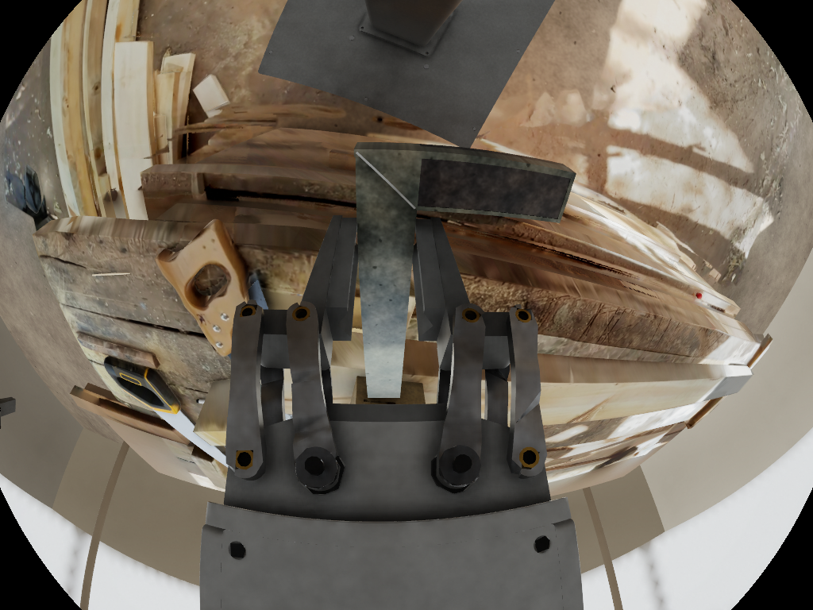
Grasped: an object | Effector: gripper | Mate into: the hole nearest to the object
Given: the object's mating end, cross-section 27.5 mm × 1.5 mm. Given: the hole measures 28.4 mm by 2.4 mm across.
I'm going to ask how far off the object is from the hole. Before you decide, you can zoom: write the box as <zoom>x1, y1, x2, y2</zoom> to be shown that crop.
<zoom>350, 320, 450, 420</zoom>
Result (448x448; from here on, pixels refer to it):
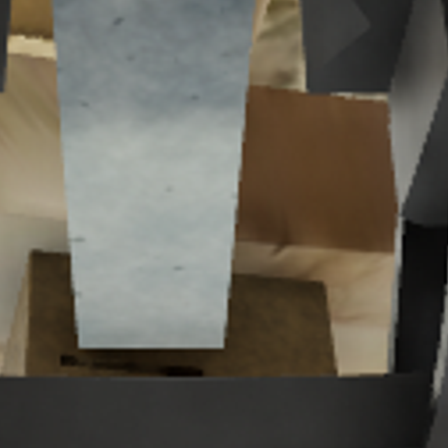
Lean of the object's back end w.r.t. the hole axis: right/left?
Left
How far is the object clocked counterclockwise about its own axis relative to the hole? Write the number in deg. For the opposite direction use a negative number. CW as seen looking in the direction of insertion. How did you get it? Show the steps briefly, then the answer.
Across its leading end, its midline runs from [79, 344] to [223, 345]
Matched to the hole, that would run from [78, 345] to [223, 344]
So it's rolled about 1° clockwise
Answer: -1
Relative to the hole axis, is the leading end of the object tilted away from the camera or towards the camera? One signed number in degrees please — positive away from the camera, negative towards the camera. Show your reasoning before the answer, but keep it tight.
Leading end at [151, 345]
50 mm back along its center line: [151, 197]
If it were straight, that would be at [215, 177]
The difference has a component of 35.5 px towards the camera
At about 4.46 px/mm, that's 35.5 / 4.46 = 8.0 mm
Its back end leans asin(8.0 / 50) = 9° that way, so its leading end points away from the camera
Answer: 9
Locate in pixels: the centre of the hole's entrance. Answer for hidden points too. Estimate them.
[132, 367]
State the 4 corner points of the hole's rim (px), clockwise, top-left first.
[60, 354], [203, 368], [203, 378], [60, 364]
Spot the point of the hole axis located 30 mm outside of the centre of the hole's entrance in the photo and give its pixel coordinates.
[166, 277]
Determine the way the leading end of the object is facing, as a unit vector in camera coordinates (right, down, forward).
[-0.06, 0.72, 0.69]
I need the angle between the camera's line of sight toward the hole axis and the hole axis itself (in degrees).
35
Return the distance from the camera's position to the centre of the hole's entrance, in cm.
27.2 cm
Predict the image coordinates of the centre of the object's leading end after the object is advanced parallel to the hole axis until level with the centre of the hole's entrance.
[142, 369]
